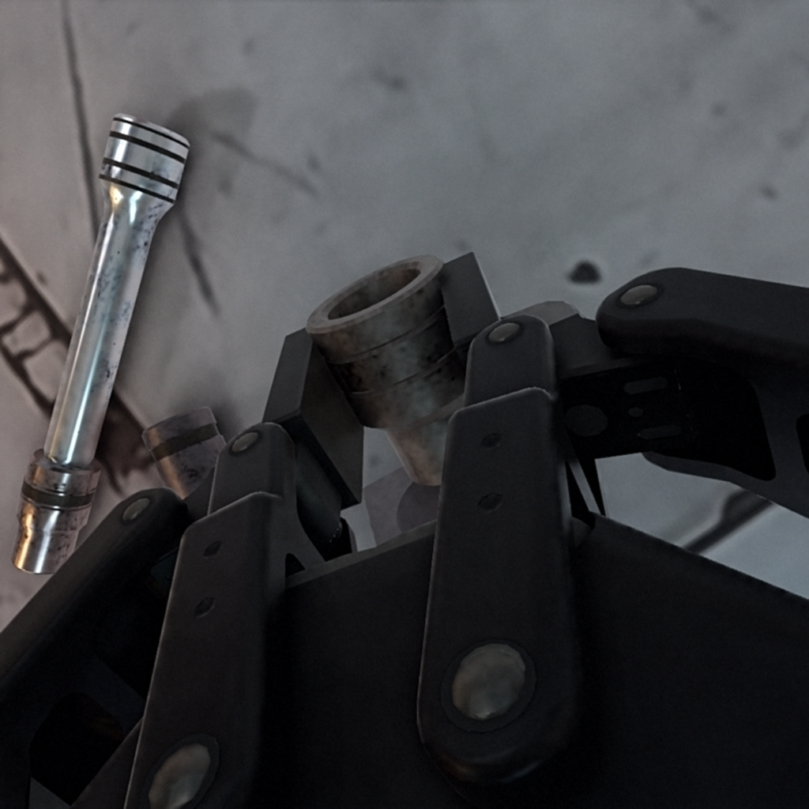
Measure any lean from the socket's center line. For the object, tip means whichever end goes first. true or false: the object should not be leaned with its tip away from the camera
false
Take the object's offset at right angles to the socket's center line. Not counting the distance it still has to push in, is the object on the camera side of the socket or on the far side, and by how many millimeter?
On the camera side, 2.9 mm.
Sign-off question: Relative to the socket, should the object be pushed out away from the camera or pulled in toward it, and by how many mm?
Out away from the camera, 2.9 mm
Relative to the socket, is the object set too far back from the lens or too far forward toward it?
Too far forward toward the lens, 2.9 mm.
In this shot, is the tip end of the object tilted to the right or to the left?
It's tilted to the left.
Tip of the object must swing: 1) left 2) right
2
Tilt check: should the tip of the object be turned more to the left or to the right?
right
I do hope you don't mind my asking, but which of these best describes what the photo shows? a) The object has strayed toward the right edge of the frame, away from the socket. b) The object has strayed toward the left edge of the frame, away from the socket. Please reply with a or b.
a
